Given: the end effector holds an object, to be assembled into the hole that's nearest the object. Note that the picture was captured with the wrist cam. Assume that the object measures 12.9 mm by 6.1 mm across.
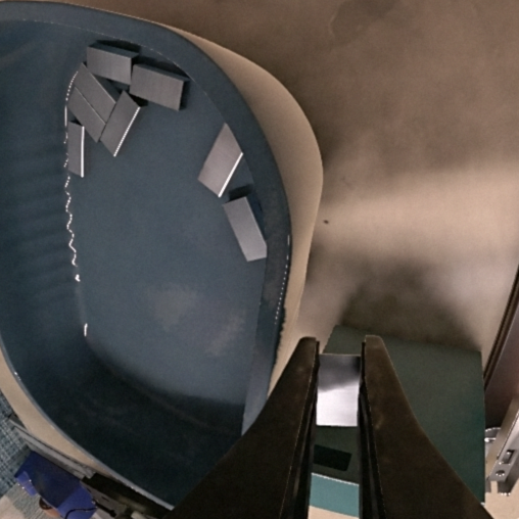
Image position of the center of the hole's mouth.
(326, 456)
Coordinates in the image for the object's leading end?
(338, 418)
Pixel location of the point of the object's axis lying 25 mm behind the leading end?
(341, 352)
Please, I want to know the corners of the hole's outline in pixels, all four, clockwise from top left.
(308, 442), (352, 453), (346, 471), (300, 459)
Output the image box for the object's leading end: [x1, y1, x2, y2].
[315, 409, 361, 425]
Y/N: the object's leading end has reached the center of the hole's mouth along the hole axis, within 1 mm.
no
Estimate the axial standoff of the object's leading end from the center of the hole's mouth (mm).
16.9 mm
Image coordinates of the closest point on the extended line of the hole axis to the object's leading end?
(330, 426)
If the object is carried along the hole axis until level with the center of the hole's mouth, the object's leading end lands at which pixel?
(333, 448)
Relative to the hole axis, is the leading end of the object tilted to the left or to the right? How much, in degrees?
right, 4 degrees
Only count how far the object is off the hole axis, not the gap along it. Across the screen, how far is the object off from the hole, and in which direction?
1.8 mm to the right
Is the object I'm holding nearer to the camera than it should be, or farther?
It's farther than it should be.
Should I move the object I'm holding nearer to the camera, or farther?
I should move it nearer.
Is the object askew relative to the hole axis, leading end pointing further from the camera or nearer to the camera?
nearer
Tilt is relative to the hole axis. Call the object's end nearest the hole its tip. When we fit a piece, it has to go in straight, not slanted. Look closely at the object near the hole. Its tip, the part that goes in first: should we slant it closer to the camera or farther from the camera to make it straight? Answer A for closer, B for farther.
B
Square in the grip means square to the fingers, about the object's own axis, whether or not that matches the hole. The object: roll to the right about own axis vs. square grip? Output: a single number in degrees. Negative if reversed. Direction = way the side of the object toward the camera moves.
1
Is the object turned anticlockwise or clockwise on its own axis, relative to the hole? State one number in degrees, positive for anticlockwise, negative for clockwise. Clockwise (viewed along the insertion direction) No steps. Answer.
13
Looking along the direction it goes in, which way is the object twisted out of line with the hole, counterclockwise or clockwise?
It's twisted 13° counterclockwise out of line.
